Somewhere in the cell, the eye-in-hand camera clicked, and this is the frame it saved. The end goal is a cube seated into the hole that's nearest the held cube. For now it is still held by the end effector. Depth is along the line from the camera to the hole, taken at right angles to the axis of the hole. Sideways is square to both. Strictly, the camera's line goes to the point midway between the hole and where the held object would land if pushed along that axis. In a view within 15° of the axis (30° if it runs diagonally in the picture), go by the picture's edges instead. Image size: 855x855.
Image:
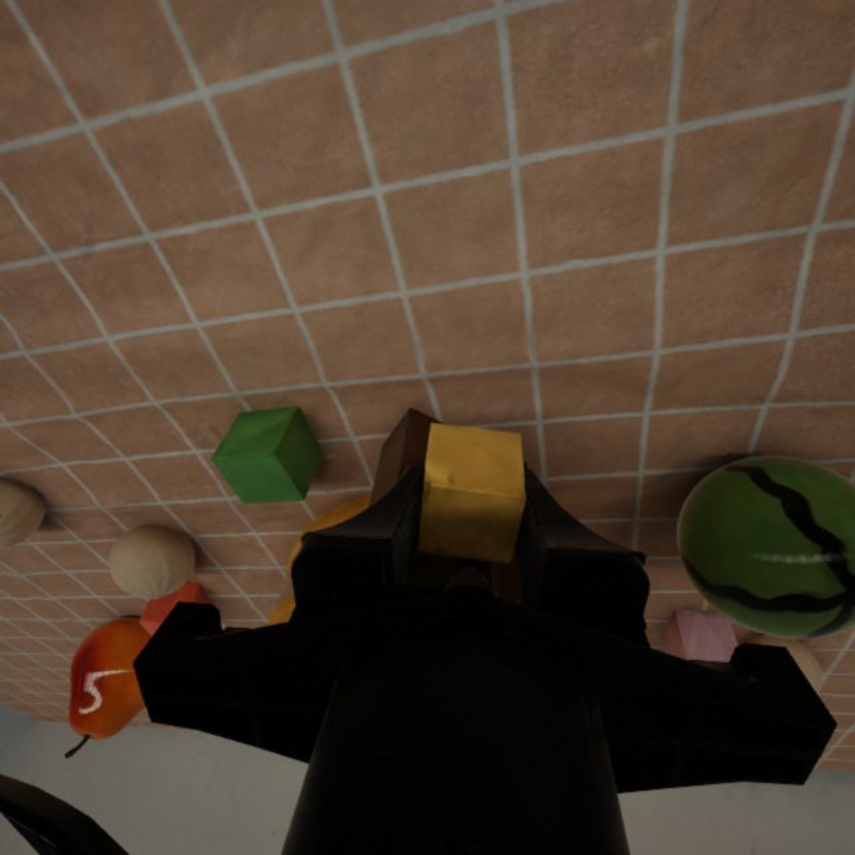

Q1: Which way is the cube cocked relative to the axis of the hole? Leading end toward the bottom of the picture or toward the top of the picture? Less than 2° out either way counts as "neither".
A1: Down
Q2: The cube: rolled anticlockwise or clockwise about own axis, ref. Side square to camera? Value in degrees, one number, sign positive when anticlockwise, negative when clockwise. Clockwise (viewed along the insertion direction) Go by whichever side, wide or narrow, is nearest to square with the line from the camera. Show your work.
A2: Across its leading end, its midline runs from (422, 518) to (508, 528)
Square to the camera, that would run from (423, 515) to (508, 531)
So it's rolled about 6° anticlockwise
Answer: 6
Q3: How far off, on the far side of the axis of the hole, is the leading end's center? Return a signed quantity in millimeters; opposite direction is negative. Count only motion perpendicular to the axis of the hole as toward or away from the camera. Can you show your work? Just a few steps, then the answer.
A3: Leading end at (465, 523), hole at (453, 533)
Gap along the axis ≈ 9.4 mm
Pushed straight in, it lands at (453, 534)
Its miss has a component of 0.6 px nearer to the camera
Scale that way ≈ 1.78 px/mm
Offset = 0.6 / 1.78 = 0.3 mm
Answer: -0.3
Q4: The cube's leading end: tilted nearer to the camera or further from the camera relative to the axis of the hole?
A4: Further
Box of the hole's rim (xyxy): [408, 482, 491, 590]
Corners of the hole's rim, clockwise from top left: (419, 482), (491, 513), (491, 590), (408, 558)
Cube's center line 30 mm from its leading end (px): (475, 466)
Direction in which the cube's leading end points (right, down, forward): [-0.07, 0.79, 0.61]
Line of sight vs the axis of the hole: 44°
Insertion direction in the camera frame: [-0.48, 0.61, 0.63]
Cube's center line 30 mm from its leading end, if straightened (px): (510, 482)
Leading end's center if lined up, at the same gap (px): (465, 522)
